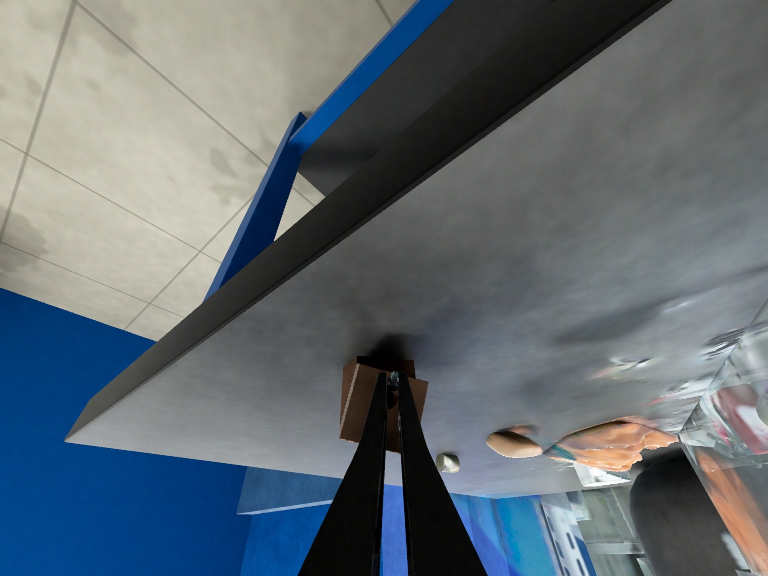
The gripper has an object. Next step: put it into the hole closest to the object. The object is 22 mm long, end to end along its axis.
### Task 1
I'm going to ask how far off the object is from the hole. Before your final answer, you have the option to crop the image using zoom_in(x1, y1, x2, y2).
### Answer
zoom_in(350, 340, 450, 440)
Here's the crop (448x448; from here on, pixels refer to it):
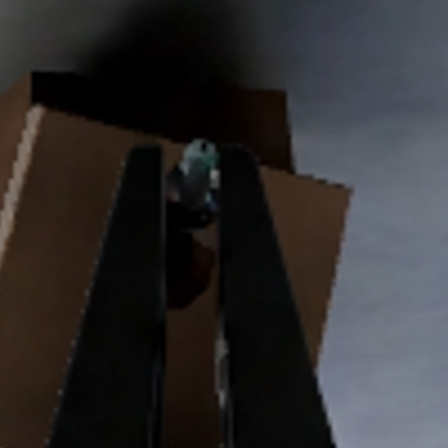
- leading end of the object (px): (190, 199)
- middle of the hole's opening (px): (163, 256)
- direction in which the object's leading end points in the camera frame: [-0.02, 0.47, 0.88]
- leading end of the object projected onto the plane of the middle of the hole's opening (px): (180, 195)
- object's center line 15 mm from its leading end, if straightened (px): (218, 209)
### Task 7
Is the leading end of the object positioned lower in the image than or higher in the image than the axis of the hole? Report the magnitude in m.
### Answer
higher, 0.0062 m
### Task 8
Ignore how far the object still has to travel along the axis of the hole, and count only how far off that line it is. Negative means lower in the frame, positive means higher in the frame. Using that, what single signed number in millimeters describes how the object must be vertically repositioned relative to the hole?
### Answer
-6.2 mm
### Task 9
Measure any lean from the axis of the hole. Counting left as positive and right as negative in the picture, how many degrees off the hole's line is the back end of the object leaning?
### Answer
7.0°
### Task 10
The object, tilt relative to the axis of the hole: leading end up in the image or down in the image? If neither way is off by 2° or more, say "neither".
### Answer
down
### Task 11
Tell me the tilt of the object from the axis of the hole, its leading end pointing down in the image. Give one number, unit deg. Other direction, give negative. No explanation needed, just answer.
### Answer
12.6
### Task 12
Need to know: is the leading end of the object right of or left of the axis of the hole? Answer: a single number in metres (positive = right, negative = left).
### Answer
0.0018
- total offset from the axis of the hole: 0.0065 m
